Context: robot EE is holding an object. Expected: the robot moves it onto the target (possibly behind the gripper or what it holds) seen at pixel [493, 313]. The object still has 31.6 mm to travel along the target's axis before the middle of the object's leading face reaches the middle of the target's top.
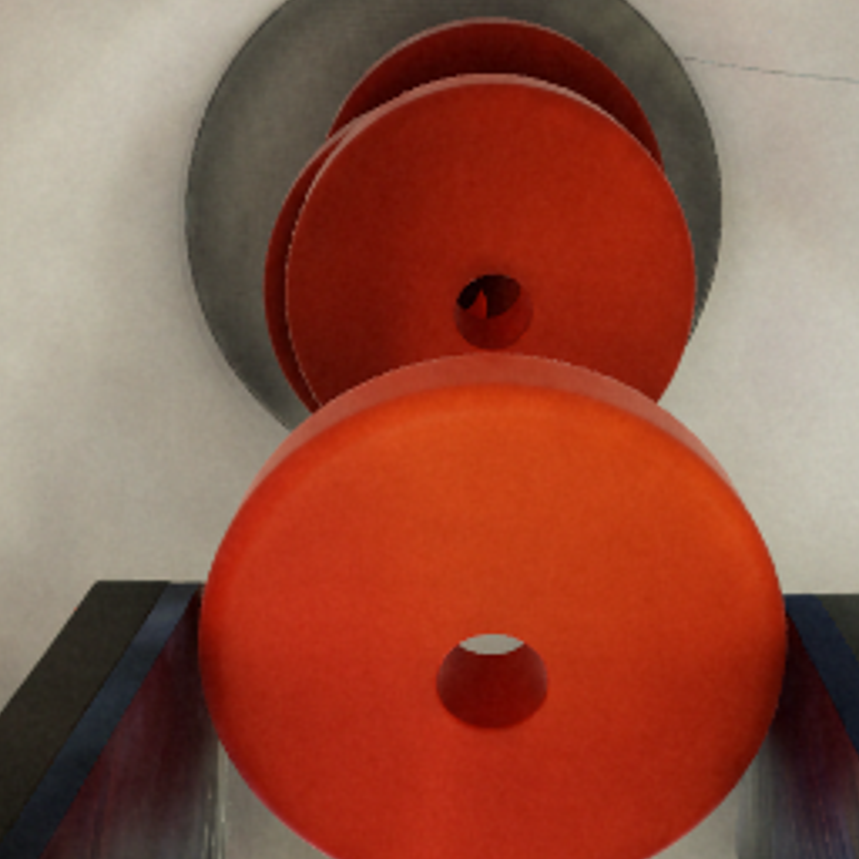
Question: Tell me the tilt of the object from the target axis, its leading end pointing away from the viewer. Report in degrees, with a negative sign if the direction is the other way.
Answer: 5
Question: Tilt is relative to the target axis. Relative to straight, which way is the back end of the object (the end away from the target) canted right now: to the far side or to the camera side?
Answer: Camera side
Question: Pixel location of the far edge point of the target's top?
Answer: (521, 495)
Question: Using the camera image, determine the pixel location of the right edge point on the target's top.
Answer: (698, 278)
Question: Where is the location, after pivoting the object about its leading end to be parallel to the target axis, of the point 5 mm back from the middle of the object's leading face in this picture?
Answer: (495, 650)
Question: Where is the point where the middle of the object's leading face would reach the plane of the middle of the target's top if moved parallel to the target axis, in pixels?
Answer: (469, 431)
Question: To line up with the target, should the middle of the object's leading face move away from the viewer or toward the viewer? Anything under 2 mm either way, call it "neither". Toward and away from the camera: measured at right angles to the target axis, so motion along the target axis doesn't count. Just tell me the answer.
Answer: toward
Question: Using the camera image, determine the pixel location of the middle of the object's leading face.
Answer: (490, 610)
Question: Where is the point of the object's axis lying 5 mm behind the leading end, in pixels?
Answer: (491, 645)
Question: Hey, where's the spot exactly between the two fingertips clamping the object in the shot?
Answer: (489, 712)
